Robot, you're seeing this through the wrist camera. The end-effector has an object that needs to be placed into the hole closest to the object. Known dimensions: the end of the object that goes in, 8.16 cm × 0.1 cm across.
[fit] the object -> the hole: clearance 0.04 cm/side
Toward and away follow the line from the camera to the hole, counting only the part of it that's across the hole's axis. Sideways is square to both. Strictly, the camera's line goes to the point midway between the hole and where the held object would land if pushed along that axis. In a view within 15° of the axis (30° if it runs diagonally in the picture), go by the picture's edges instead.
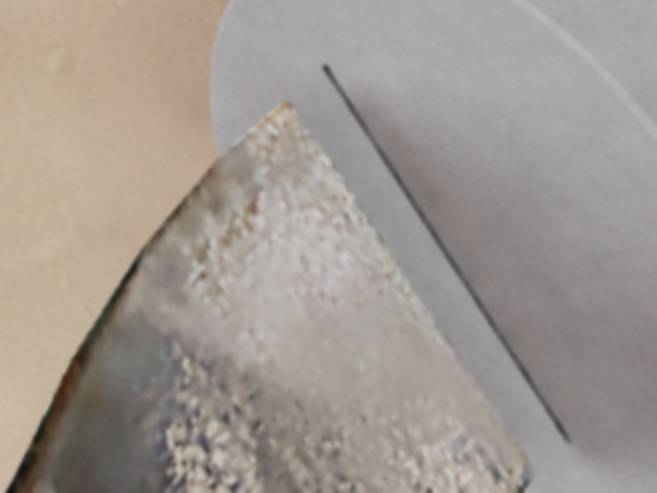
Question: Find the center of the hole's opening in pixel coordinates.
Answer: (447, 254)

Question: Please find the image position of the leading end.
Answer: (412, 287)

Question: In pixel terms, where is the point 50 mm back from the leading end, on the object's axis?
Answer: (249, 455)

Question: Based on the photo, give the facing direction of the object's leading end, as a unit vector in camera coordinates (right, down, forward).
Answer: [0.42, -0.30, 0.85]

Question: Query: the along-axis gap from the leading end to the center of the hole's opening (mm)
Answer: 8.6 mm

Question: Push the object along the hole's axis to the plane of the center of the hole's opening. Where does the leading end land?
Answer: (443, 261)

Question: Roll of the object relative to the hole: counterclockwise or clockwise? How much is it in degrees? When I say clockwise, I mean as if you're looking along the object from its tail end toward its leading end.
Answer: Clockwise, 0.2°

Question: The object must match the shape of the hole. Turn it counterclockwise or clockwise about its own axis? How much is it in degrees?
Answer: Counterclockwise, 0.2°

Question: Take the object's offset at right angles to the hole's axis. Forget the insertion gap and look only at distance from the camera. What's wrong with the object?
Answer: Too far from the camera.

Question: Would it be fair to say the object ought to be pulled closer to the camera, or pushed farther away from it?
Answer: pulled

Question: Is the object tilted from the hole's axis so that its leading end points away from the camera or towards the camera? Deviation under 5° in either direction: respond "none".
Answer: Away

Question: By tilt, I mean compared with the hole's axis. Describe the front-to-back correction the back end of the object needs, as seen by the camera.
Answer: Leaning away from the camera

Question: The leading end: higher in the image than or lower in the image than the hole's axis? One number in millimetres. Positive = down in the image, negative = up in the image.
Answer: 0.5
